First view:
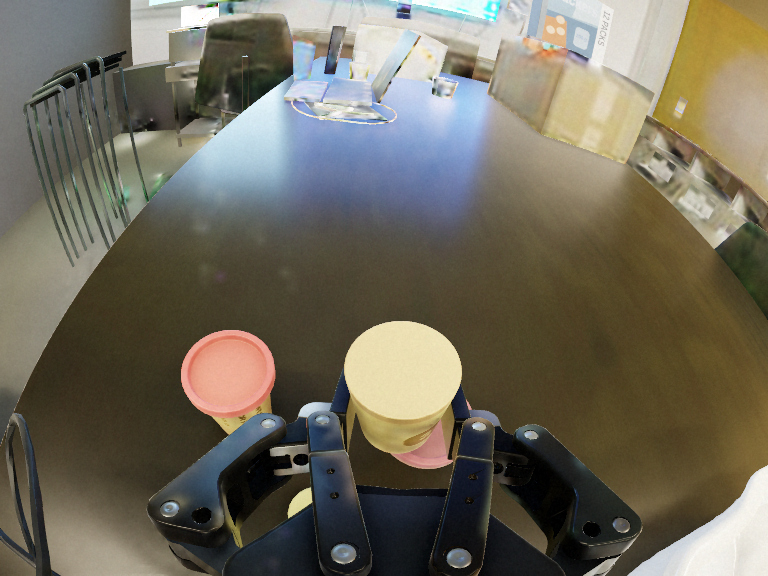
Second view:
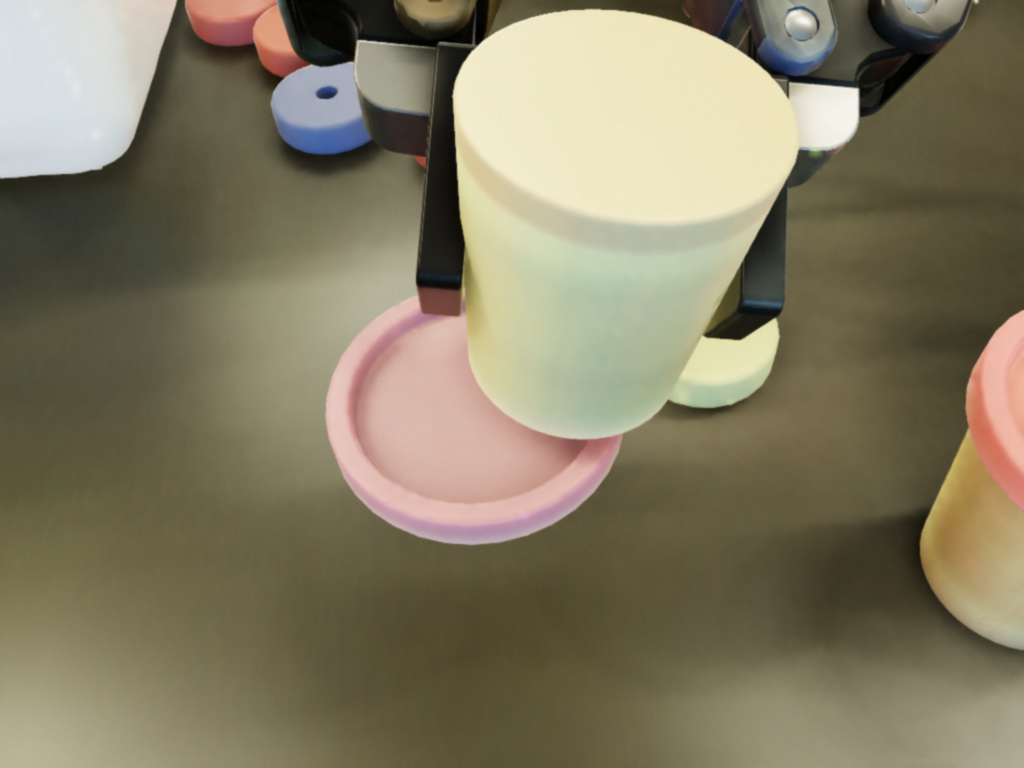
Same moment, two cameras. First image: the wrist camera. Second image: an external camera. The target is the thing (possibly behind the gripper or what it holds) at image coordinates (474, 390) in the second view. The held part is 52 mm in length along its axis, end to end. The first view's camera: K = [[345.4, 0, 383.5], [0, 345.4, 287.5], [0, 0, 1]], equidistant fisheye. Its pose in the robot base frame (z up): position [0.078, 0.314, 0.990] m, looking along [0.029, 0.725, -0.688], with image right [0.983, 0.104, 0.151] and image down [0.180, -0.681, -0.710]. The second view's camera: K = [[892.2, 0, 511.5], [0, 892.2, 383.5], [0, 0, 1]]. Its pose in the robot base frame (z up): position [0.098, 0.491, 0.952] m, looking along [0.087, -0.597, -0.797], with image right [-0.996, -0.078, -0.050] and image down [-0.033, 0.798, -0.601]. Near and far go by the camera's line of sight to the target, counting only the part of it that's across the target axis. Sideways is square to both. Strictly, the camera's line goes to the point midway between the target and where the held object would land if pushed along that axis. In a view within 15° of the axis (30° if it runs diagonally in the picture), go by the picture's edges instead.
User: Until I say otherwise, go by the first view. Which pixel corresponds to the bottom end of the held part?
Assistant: [397, 420]
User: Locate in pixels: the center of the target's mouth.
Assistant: [428, 418]
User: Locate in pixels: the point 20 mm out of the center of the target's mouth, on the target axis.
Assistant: [438, 401]
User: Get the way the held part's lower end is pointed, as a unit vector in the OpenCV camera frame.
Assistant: [-0.02, 0.72, 0.70]
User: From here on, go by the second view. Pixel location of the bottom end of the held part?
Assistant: [572, 353]
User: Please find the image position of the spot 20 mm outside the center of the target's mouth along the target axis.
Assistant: [464, 317]
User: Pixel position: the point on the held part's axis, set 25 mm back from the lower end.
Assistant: [595, 252]
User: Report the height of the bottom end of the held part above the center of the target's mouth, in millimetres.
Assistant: 4.3
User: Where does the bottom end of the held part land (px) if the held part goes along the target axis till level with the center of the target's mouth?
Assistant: [572, 368]
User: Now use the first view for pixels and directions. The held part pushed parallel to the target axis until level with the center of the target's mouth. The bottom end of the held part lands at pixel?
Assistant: [395, 423]
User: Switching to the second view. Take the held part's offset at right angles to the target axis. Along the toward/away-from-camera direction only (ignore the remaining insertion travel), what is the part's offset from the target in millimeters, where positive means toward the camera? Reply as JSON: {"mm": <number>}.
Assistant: {"mm": -3.6}
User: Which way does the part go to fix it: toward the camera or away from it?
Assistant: Toward the camera, 3.6 mm.
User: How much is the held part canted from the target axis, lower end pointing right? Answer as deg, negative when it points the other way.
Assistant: -8
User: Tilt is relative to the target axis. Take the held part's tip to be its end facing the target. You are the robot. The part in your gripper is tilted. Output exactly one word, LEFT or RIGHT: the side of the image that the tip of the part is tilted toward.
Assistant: LEFT
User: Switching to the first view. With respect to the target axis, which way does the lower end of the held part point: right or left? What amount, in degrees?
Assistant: 7° right
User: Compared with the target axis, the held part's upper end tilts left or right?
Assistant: Left
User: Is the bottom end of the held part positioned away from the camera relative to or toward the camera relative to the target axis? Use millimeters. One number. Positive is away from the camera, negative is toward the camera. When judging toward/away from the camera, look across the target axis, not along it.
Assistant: -11.9
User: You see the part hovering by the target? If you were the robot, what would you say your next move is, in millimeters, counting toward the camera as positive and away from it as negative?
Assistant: -11.9 mm
